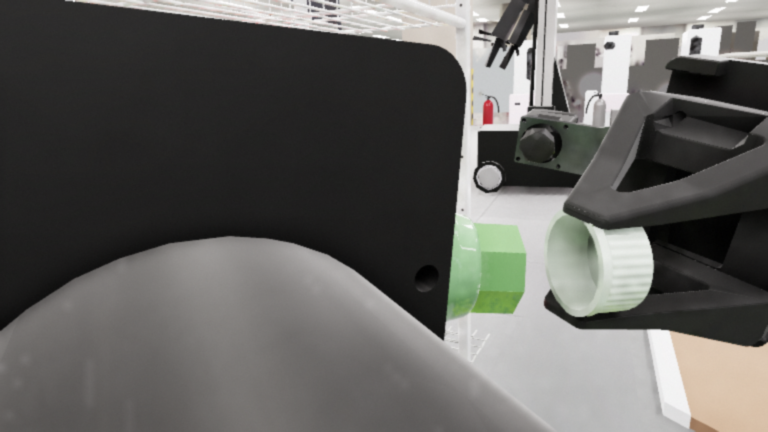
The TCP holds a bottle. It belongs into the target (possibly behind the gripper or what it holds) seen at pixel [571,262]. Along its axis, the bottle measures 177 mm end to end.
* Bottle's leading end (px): (508, 267)
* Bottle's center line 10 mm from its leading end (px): (475, 266)
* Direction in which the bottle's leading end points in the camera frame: [0.99, 0.05, 0.12]
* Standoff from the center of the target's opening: 19.7 mm
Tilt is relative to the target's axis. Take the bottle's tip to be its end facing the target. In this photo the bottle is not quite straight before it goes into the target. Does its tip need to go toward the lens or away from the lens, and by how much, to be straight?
Away from the lens, 1.6°
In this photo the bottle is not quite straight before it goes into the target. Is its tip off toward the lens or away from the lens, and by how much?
Toward the lens, 1.6°
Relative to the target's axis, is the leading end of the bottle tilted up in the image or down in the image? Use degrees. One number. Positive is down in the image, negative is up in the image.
7.0
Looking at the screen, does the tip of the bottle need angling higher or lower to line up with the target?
Higher
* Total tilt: 7.2°
